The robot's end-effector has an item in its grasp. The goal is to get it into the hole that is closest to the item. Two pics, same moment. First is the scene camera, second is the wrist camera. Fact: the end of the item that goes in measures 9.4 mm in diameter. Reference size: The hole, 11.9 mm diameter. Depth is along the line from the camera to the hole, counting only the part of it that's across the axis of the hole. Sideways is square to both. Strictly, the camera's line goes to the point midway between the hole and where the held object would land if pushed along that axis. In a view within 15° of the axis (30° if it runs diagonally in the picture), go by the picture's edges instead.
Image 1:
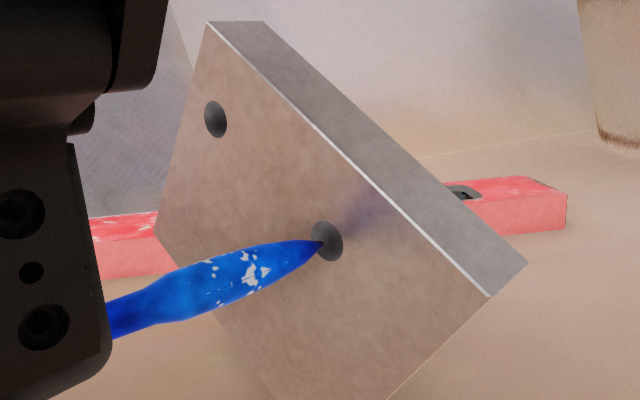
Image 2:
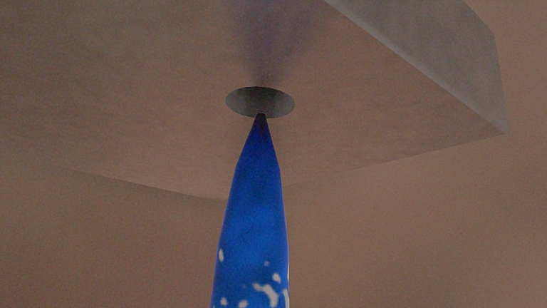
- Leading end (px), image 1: (322, 243)
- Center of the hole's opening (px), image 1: (326, 241)
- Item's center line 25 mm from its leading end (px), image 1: (252, 268)
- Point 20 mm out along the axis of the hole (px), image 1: (273, 266)
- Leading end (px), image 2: (260, 115)
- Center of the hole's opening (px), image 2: (260, 103)
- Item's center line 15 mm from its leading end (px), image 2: (255, 199)
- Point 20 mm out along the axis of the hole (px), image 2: (252, 220)
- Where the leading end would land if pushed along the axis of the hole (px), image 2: (261, 104)
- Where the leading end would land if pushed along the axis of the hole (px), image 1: (327, 241)
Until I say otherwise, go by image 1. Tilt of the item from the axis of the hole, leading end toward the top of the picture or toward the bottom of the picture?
Down
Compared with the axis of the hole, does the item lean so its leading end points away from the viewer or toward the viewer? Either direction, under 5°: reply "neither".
neither
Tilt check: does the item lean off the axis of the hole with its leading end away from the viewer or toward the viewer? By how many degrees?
3° away
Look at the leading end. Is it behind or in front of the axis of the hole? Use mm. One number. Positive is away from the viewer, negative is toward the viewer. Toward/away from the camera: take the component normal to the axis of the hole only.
-0.2
